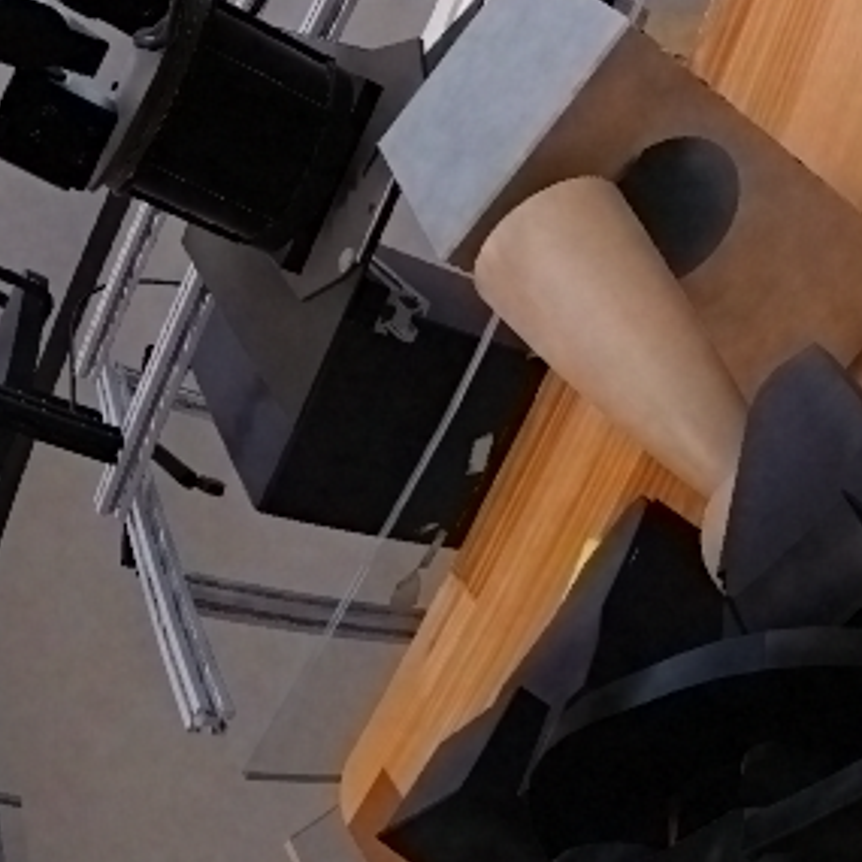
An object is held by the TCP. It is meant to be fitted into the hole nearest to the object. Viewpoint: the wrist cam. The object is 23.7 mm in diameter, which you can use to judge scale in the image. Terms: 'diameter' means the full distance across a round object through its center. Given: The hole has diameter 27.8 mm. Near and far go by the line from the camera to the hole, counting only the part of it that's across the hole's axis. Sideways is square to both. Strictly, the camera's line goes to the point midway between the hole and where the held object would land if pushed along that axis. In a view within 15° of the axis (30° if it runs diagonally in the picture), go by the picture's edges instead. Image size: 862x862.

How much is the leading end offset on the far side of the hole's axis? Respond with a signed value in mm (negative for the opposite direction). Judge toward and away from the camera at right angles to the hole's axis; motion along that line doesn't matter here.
-19.1
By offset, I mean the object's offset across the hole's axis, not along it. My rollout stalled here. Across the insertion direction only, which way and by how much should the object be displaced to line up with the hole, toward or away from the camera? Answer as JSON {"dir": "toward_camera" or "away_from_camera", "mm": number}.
{"dir": "away_from_camera", "mm": 19.1}
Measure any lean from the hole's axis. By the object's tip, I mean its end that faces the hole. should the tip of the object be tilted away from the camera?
yes
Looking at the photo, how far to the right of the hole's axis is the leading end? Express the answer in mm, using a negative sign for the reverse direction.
-15.2
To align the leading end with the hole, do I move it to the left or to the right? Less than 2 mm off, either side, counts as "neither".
right
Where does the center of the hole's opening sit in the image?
(666, 216)
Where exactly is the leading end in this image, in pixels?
(550, 244)
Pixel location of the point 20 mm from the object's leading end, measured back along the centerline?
(635, 348)
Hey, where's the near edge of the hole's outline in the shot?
(623, 164)
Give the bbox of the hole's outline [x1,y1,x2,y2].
[586, 136, 739, 289]
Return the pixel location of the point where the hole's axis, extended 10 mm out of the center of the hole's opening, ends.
(699, 248)
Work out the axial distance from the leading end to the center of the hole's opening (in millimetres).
8.6
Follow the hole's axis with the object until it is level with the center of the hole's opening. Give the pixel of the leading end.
(526, 213)
